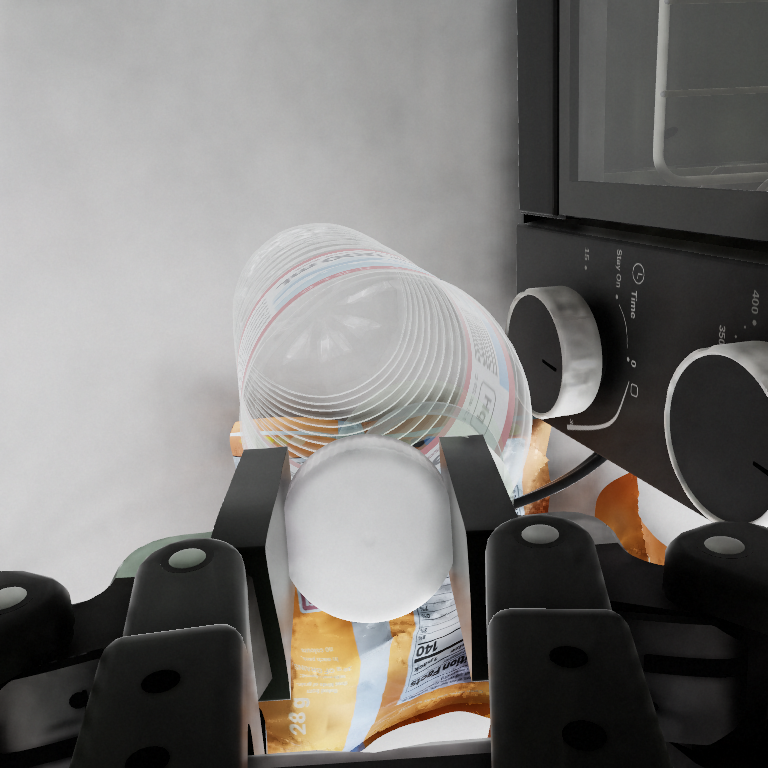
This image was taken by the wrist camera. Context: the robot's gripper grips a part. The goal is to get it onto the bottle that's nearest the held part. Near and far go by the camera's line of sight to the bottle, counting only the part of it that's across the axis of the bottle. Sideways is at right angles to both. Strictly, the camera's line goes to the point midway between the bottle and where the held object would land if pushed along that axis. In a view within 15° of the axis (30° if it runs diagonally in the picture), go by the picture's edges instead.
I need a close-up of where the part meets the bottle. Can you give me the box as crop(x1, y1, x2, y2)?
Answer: crop(50, 250, 520, 720)
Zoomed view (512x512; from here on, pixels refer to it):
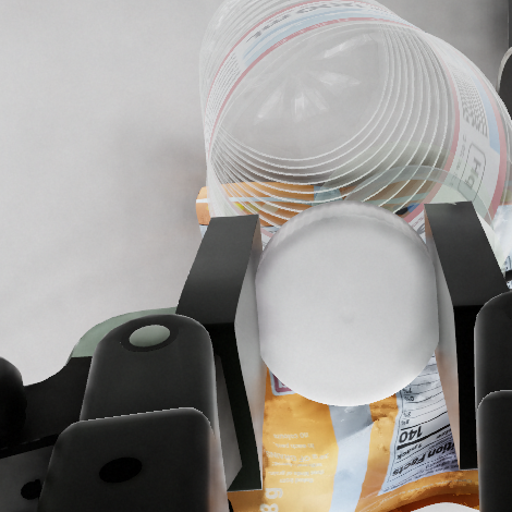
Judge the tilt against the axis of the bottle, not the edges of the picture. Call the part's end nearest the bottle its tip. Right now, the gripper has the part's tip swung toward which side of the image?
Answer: Right
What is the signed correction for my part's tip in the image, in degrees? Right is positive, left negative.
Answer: -4°
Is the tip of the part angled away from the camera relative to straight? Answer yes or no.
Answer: yes
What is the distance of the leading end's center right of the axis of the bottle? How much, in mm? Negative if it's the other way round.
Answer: -11.8
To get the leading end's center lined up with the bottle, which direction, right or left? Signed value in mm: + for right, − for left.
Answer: 11.8
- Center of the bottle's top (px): (411, 251)
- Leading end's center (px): (346, 292)
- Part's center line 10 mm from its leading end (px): (347, 312)
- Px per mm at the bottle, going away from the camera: 5.7
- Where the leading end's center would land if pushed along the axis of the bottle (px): (333, 261)
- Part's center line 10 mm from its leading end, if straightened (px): (358, 322)
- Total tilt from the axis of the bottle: 12°
